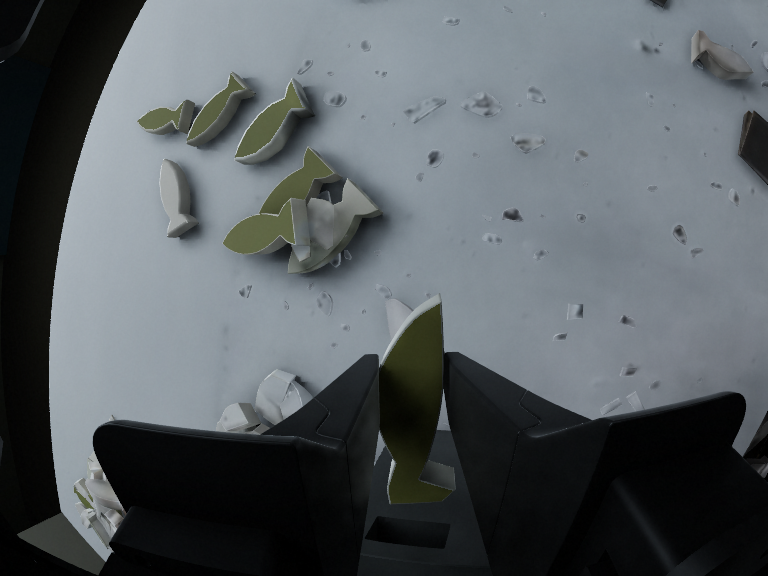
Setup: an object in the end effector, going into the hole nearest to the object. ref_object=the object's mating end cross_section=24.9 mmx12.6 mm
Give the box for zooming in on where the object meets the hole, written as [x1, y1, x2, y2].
[230, 176, 630, 576]
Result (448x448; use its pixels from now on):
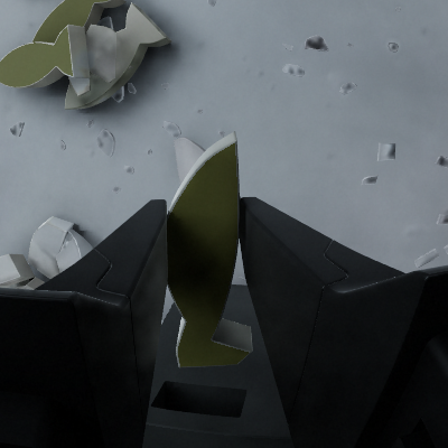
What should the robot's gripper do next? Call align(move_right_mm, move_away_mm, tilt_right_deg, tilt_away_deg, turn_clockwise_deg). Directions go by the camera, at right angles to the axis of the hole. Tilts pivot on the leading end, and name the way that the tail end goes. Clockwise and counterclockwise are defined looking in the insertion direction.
align(-1.9, -3.0, 1, 2, 11)
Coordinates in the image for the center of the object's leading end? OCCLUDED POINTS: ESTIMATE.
[208, 355]
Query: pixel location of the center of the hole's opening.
[200, 398]
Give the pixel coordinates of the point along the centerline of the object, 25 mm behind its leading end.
[210, 278]
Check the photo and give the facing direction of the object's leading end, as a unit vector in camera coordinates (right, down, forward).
[0.01, 1.00, 0.08]
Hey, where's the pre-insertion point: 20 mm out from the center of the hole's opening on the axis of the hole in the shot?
[202, 343]
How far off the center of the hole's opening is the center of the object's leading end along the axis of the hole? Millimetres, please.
14 mm
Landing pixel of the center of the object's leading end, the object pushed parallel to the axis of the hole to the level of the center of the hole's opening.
[207, 393]
